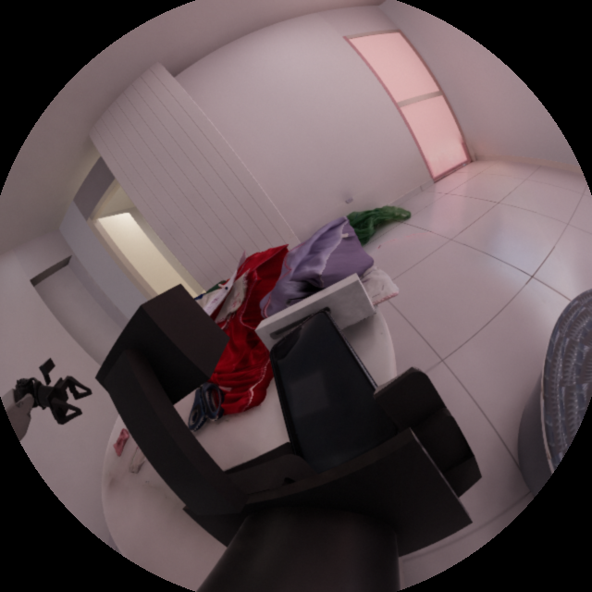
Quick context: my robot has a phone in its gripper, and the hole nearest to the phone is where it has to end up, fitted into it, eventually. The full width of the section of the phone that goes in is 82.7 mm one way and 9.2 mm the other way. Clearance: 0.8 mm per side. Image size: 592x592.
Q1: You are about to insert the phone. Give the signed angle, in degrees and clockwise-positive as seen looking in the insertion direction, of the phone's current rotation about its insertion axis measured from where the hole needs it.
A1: -6°
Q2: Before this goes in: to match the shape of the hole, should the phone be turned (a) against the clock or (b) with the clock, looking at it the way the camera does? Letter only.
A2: b
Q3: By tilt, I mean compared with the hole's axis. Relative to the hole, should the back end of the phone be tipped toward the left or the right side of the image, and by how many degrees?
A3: Toward the left side, 26 degrees
